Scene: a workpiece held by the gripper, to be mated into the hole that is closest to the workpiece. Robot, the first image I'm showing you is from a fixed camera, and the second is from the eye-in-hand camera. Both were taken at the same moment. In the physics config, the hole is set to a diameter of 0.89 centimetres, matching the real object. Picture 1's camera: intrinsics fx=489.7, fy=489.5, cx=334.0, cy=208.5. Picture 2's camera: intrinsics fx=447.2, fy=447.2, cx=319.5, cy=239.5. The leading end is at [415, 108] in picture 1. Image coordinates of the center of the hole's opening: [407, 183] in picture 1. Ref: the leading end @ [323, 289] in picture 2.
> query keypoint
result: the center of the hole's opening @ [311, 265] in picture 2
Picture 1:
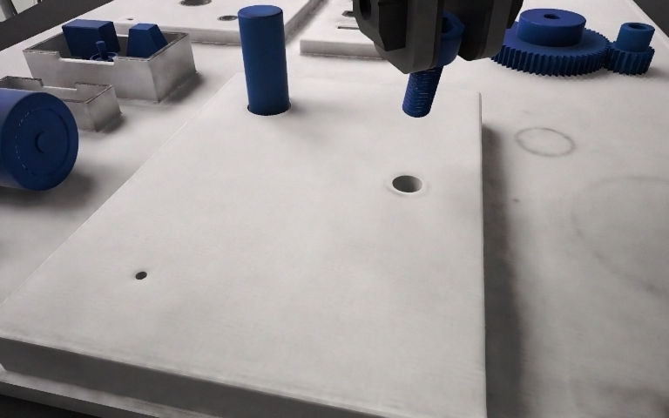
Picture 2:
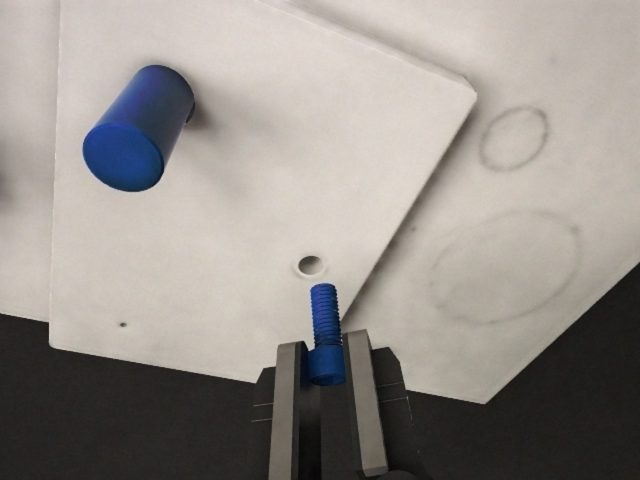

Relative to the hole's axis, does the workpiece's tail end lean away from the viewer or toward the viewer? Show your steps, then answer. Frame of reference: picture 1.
Leading end at [415, 108]
10 mm back along its center line: [423, 81]
If it were straight, that would be at [419, 75]
The difference has a component of 4.1 px toward the viewer
At about 1.4 px/mm, that's 4.1 / 1.4 = 2.9 mm
Its tail end leans asin(2.9 / 10) = 17° that way, so its leading end points away from the viewer
Final answer: Toward
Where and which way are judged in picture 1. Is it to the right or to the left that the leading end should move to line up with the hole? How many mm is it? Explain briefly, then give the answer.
Leading end at [415, 108], hole at [407, 183]
Gap along the axis ≈ 20.2 mm
Pushed straight in, it lands at [410, 167]
Its miss has a component of 1.0 px to the right
Scale that way ≈ 3.28 px/mm
Offset = 1.0 / 3.28 = 0.3 mm
Final answer: 0.3 mm left
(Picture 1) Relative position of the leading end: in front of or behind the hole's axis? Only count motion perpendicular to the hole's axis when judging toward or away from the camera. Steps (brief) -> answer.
Picture 1: leading end at [415, 108], hole at [407, 183]
Picture 2: leading end at [323, 289], hole at [311, 265]
Let g be the gap along the axis, d the offset away from picture 1's camera, and s the offset to the right in picture 1
s ≈ 0.3 mm
In picture 1 it looks 21.7 mm out along the axis: 0.83 g + 0.55 d = 21.7
In picture 2 it looks 7.4 mm out along the axis: 0.67 g - 0.7 d + 0.25 s = 7.4
Solving: g = 20.2 mm, d = 8.9 mm
Final answer: Behind
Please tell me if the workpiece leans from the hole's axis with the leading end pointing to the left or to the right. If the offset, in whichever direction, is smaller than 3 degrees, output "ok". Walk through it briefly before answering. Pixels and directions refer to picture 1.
Leading end at [415, 108]
10 mm back along its center line: [423, 81]
If it were straight, that would be at [419, 75]
The difference has a component of 4.7 px to the right
At about 3.67 px/mm, that's 4.7 / 3.67 = 1.3 mm
Its tail end leans asin(1.3 / 10) = 7° that way, so its leading end points to the left
Final answer: Left
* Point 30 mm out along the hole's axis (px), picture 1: [416, 89]
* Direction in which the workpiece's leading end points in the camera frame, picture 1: [-0.07, 0.57, 0.82]
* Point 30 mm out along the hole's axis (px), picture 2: [314, 331]
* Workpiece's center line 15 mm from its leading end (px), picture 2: [327, 335]
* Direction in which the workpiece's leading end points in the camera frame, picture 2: [-0.08, -0.84, 0.54]
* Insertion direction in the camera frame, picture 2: [-0.05, -0.63, 0.78]
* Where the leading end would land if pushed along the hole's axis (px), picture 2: [319, 247]
